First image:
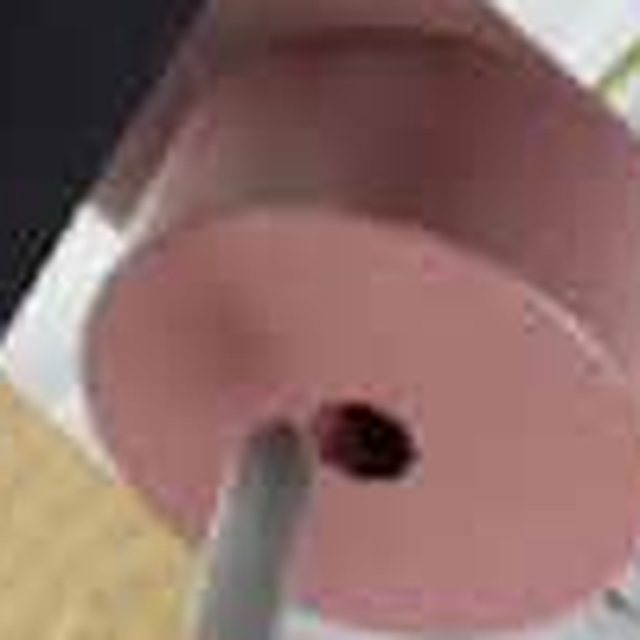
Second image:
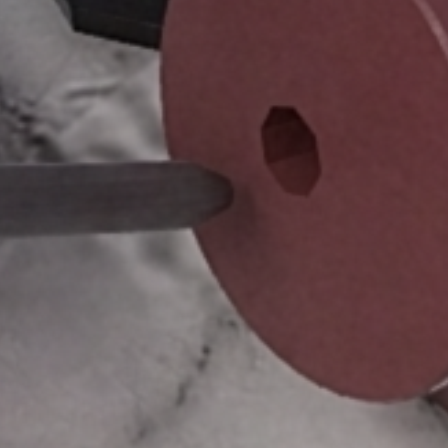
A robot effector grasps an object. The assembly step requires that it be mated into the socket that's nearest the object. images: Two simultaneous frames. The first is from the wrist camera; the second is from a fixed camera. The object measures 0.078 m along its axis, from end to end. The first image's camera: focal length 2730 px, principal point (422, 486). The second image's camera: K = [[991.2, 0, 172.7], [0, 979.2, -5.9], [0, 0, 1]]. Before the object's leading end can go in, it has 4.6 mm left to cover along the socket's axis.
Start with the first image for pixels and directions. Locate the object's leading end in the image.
(281, 431)
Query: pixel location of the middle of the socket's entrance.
(360, 442)
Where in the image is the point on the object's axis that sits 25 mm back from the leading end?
(236, 622)
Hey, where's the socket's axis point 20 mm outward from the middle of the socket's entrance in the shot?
(292, 608)
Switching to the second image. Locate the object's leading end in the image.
(228, 192)
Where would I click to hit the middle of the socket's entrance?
(289, 150)
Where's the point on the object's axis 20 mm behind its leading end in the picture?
(53, 199)
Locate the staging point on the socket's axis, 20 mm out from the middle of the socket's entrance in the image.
(125, 198)
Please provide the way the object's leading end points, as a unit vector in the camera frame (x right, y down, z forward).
[0.90, 0.05, 0.43]
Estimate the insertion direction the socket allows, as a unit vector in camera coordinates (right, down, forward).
[0.84, -0.15, 0.51]
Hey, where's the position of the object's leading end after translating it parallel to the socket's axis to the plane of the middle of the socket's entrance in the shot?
(262, 182)
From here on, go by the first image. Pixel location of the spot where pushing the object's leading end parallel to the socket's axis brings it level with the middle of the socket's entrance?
(297, 394)
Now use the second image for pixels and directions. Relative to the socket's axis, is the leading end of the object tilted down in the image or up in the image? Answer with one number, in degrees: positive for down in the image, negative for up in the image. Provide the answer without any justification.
13
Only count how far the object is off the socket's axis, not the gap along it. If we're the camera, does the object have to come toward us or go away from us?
toward us
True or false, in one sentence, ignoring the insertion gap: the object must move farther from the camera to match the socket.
False, it must not move farther from the camera.
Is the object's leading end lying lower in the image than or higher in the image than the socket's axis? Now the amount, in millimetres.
lower, 2.4 mm
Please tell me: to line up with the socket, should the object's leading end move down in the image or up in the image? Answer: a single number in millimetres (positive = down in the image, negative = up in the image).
-2.4
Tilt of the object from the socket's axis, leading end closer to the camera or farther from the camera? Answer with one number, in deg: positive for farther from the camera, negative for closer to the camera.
-2
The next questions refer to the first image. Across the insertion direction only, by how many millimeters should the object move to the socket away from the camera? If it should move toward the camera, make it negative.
+2.5 mm
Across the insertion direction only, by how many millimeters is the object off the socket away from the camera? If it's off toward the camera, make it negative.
-2.5 mm
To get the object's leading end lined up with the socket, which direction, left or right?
right
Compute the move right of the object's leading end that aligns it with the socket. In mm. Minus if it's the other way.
6.8
